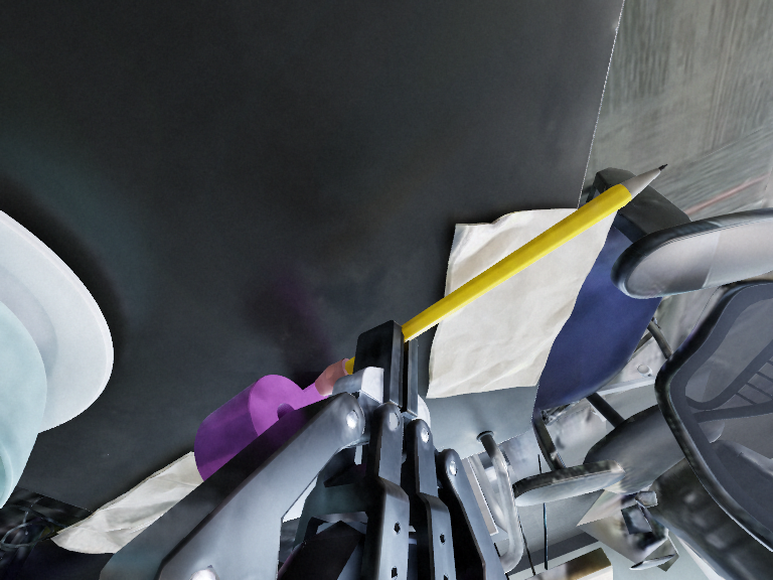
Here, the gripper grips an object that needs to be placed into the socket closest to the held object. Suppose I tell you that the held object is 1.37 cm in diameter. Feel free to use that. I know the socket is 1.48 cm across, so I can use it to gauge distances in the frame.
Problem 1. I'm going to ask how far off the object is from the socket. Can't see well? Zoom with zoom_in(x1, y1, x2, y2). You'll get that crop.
zoom_in(240, 320, 390, 470)
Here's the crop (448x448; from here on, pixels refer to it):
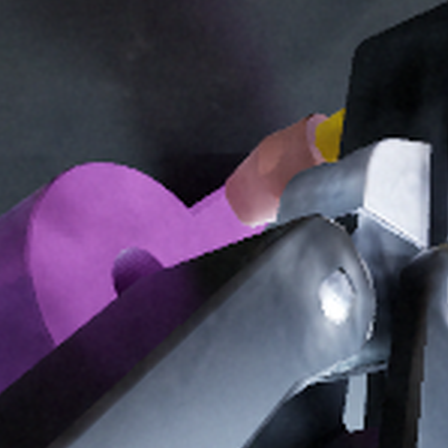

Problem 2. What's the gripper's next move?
Swing the object's rear end 9.2° to the far side, pivoting on its leading end. Move the object 2.8 mm toward the bottom of the picture. Then slide it straight in.
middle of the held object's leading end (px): (236, 206)
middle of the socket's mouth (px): (145, 287)
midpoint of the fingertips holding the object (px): (446, 46)
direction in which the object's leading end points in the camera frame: [-0.76, 0.55, 0.36]
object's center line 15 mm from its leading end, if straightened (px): (304, 159)
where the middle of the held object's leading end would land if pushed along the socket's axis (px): (135, 274)
